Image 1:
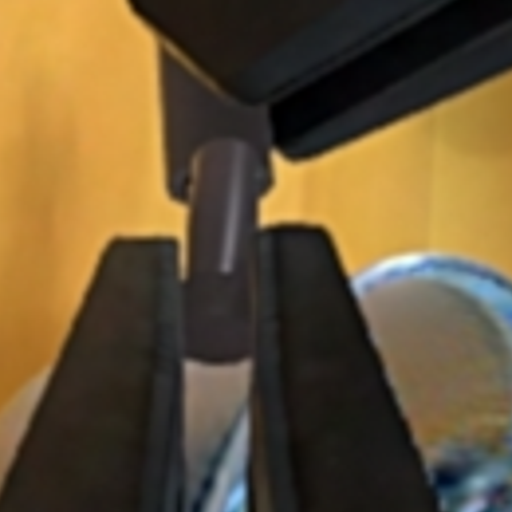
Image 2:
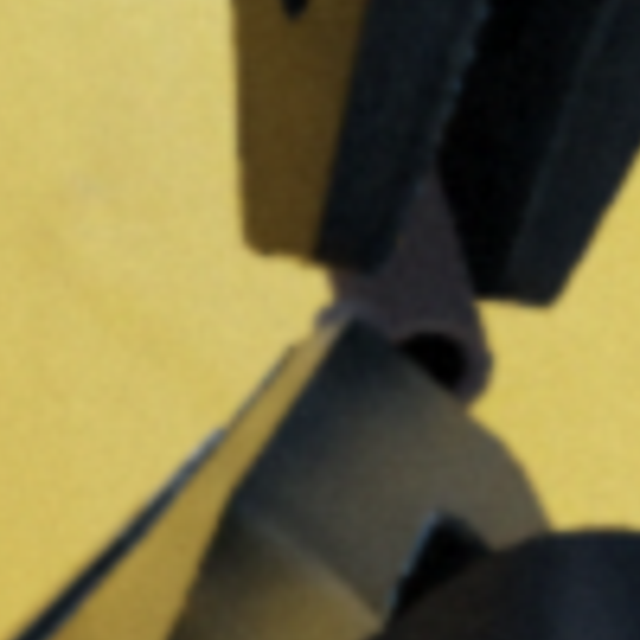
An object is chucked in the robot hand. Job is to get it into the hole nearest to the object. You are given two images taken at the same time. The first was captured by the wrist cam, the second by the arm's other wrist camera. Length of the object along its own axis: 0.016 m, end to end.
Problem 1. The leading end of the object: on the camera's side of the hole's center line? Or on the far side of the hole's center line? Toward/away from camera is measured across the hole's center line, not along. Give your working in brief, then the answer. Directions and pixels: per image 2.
Image 2: leading end at (349, 329), hole at (424, 373)
Image 1: leading end at (227, 158), hole at (220, 185)
Let g be the gap along the axis, d the offset away from image 2's camera, and s the offset to the right in image 2
s ≈ -3.7 mm
In image 2 it looks -3.5 mm out along the axis: 0.67 g + 0.75 d + 0.01 s = -3.5
In image 1 it looks 0.6 mm across the axis (right is positive): -0.58 d + 0.81 s = 0.6
Solving: g = 1.8 mm, d = -6.2 mm
=> Camera's side
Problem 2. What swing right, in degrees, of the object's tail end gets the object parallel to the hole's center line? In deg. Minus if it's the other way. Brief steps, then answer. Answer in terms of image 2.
Leading end at (349, 329)
10 mm back along its center line: (340, 440)
If it were straight, that would be at (374, 445)
The difference has a component of 32.1 px left
At about 17.98 px/mm, that's 32.1 / 17.98 = 1.8 mm
Its tail end leans asin(1.8 / 10) = 10° that way, so its leading end points right
=> 10
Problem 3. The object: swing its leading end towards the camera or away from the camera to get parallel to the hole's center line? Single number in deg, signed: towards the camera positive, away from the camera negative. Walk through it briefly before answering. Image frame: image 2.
If it were straight, the object would be seen about 41° from end-on
It's seen about 38° from end-on
Its tail end leans 41 - 38 = 3° towards the camera, so its leading end points away from the camera
=> 3
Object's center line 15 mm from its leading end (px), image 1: (215, 328)
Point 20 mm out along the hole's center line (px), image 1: (237, 424)
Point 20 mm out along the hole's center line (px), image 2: (481, 612)
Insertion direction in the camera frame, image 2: [-0.14, -0.54, 0.83]
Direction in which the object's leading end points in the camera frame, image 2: [0.04, -0.52, 0.86]
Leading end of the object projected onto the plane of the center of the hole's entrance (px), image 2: (345, 309)
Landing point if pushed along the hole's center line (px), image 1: (225, 137)
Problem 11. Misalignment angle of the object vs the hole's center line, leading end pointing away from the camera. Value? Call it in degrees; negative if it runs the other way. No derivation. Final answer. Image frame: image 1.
9
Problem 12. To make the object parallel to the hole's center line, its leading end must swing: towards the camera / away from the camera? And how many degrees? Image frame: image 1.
Towards, 9°
